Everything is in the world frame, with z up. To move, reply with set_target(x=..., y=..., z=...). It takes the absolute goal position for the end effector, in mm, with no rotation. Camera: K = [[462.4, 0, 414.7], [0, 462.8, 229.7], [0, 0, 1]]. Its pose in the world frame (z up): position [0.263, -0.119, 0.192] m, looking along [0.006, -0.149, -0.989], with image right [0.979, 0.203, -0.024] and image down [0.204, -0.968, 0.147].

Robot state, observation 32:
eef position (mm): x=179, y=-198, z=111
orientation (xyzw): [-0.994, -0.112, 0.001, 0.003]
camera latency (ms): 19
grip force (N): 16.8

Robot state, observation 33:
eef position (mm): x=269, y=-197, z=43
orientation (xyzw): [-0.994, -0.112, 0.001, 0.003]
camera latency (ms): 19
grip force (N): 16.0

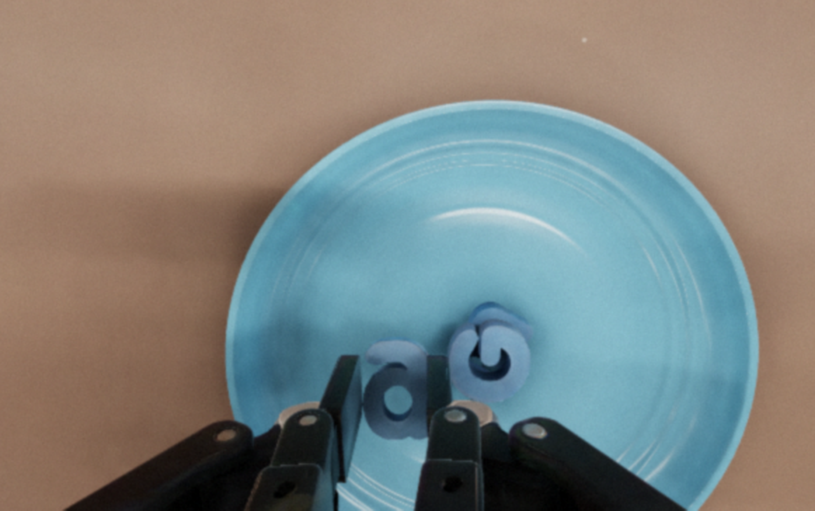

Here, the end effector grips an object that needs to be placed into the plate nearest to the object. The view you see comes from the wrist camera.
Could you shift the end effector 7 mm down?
set_target(x=269, y=-197, z=36)

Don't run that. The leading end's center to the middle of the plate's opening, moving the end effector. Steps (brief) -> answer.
Now at x=269, y=-197, z=43
Move by x=31, y=7, z=-10
x: 269 + 31 = 300
y: -197 + 7 = -190
z: 43 - 10 = 33
Final answer: set_target(x=300, y=-190, z=33)
